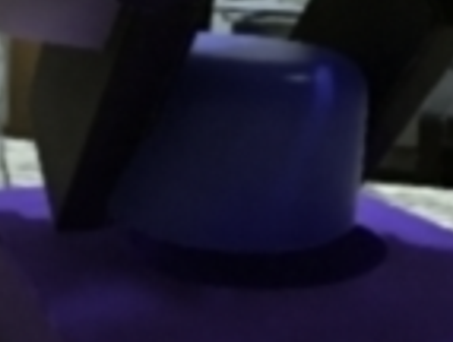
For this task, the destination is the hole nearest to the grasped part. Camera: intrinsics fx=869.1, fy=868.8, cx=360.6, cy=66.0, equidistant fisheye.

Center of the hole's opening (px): (256, 242)
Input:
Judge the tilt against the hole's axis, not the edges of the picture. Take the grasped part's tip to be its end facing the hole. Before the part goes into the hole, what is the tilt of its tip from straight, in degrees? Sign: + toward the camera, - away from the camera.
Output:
-2°
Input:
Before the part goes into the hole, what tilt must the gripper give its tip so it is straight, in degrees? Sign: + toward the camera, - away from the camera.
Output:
+2°
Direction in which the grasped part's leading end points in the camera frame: [-0.11, 0.98, 0.14]
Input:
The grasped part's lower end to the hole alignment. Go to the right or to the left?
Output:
Right
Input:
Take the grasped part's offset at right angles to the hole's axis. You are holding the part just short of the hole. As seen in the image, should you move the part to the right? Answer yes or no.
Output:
Yes
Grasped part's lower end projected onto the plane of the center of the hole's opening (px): (228, 243)
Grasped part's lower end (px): (229, 207)
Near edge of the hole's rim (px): (258, 290)
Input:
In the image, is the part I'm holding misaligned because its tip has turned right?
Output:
No
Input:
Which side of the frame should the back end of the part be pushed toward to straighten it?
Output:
Left
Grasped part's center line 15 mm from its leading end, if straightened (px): (232, 86)
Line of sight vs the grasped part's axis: 72 deg
